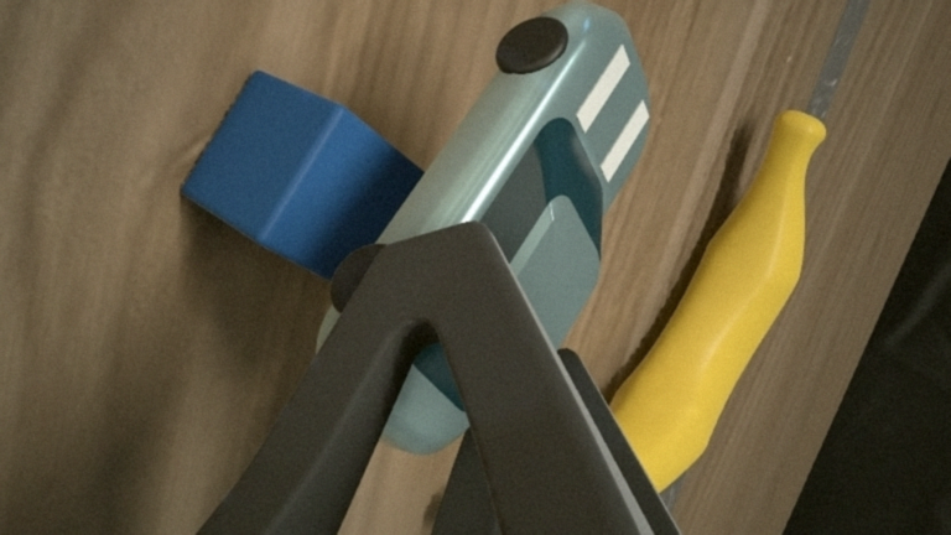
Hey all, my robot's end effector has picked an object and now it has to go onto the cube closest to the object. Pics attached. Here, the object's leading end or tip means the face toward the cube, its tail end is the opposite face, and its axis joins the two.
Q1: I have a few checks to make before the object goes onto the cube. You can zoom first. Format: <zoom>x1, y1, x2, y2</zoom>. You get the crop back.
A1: <zoom>110, 0, 580, 470</zoom>
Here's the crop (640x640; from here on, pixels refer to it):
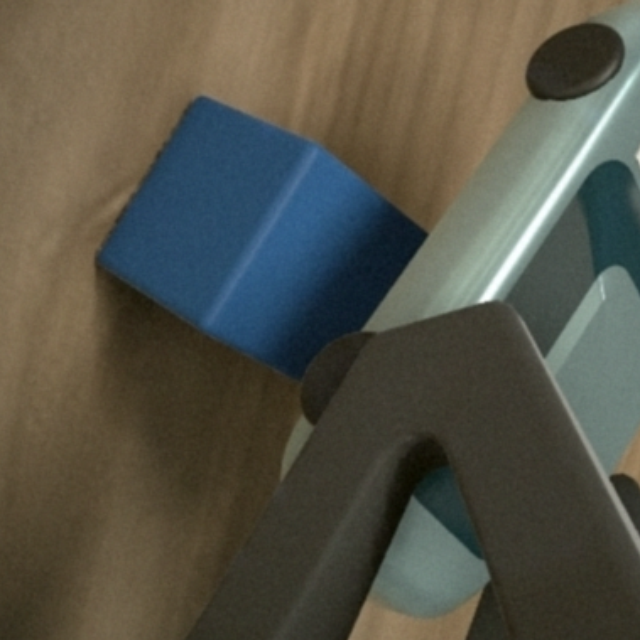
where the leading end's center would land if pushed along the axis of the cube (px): [379, 235]

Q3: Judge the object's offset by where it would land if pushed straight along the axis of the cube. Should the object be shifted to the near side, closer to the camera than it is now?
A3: Yes

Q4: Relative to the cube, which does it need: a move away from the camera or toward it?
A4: toward

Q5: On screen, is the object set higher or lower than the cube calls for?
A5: higher

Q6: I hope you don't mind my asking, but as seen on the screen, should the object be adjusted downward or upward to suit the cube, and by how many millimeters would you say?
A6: Downward, 7.8 mm

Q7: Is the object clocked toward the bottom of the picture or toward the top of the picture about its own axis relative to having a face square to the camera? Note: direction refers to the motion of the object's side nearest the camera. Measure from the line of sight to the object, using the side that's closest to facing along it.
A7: up
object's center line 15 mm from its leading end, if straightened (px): [588, 335]

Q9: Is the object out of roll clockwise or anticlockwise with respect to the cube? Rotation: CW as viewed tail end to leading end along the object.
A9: clockwise

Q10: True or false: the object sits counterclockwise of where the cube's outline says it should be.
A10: False.
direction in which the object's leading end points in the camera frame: [-0.75, -0.28, 0.60]
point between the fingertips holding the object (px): [516, 412]
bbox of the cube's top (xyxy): [197, 137, 439, 405]
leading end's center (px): [489, 288]

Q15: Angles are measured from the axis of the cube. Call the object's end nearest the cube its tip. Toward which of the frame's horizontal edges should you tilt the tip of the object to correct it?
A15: Toward the top edge
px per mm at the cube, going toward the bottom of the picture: 8.2
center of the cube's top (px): [328, 281]
